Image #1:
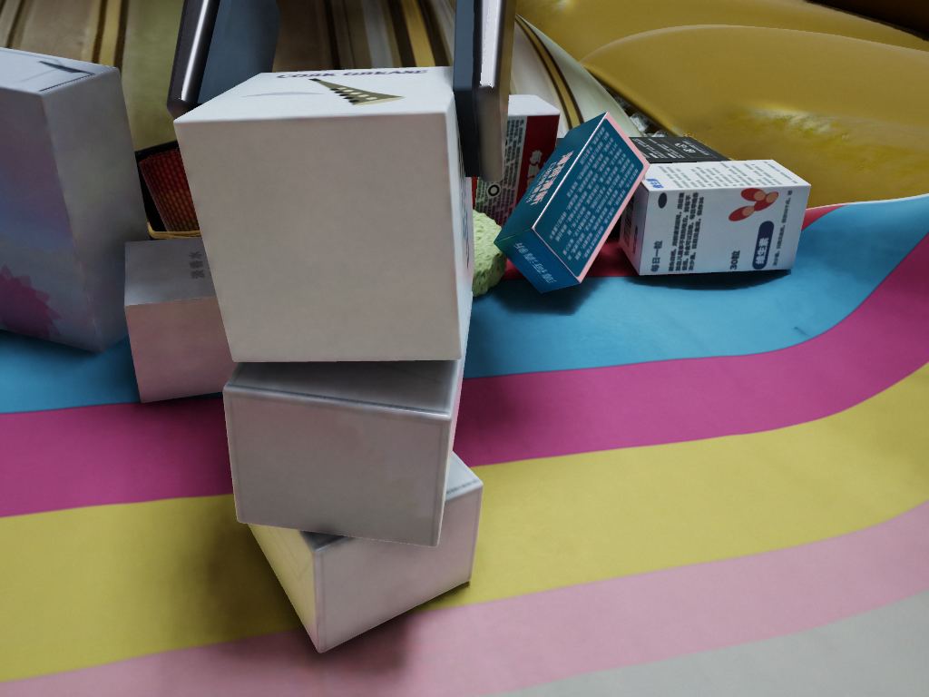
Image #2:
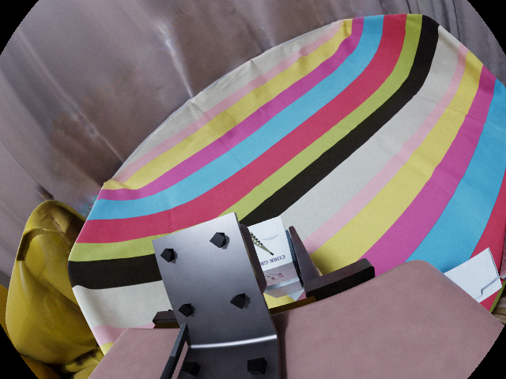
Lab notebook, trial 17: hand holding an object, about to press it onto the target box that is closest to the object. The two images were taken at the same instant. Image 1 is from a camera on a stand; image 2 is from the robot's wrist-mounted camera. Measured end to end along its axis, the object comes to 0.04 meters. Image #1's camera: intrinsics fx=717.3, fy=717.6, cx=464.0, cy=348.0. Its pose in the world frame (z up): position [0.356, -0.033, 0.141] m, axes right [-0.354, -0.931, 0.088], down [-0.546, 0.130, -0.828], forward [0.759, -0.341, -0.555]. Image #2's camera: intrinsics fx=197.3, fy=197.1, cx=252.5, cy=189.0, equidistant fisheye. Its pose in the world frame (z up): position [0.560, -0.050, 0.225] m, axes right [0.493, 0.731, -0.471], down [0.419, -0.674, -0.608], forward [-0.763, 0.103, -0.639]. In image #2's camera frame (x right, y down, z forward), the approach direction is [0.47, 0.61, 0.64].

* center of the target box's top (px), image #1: (363, 332)
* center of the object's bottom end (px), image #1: (366, 308)
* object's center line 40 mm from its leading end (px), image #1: (336, 88)
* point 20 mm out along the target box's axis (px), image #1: (364, 237)
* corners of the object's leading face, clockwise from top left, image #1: (293, 267), (475, 263), (462, 361), (230, 363)
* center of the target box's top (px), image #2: (277, 263)
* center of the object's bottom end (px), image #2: (274, 262)
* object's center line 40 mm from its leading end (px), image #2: (261, 244)
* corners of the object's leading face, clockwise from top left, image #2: (250, 250), (289, 237), (301, 275), (257, 288)
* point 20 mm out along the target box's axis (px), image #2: (268, 256)
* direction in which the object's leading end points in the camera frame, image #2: [0.33, 0.63, 0.70]
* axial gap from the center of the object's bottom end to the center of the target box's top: 5.2 mm
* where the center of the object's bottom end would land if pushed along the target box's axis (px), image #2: (276, 264)
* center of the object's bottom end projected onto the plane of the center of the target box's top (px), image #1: (366, 331)
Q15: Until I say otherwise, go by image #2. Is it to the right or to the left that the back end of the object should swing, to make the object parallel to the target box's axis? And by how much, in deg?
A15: left, 9°
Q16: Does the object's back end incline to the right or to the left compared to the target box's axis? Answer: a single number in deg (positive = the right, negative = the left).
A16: 9
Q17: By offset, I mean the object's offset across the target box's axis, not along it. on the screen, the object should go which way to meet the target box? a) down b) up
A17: b
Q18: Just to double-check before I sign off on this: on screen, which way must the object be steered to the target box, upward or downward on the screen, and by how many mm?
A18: Upward, 0.6 mm
